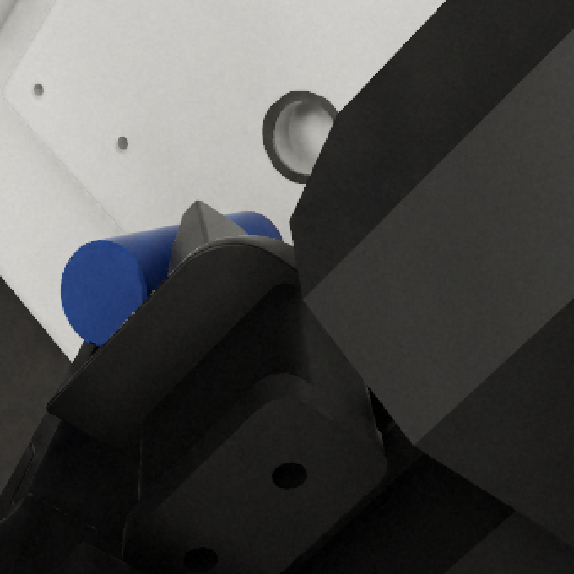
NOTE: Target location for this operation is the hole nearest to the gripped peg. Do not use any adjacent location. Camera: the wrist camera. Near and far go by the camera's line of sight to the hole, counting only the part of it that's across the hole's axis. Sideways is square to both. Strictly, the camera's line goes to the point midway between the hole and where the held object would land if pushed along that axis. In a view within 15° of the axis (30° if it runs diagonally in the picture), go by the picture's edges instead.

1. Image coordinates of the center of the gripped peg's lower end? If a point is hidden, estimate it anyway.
(249, 252)

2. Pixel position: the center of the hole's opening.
(304, 137)

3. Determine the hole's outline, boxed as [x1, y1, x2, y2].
[272, 100, 338, 175]

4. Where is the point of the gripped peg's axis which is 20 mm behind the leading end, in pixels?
(197, 266)

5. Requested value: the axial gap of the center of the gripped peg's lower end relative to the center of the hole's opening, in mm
36.3

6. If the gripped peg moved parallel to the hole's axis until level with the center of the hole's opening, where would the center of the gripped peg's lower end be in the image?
(332, 211)

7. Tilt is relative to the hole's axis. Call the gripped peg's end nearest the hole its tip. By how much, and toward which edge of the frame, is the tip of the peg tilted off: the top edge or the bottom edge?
5° toward the bottom edge

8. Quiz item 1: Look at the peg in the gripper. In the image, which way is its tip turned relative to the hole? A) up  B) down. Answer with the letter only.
B

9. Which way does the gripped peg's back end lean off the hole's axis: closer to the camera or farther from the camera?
closer

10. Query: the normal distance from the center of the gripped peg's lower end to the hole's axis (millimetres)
17.7
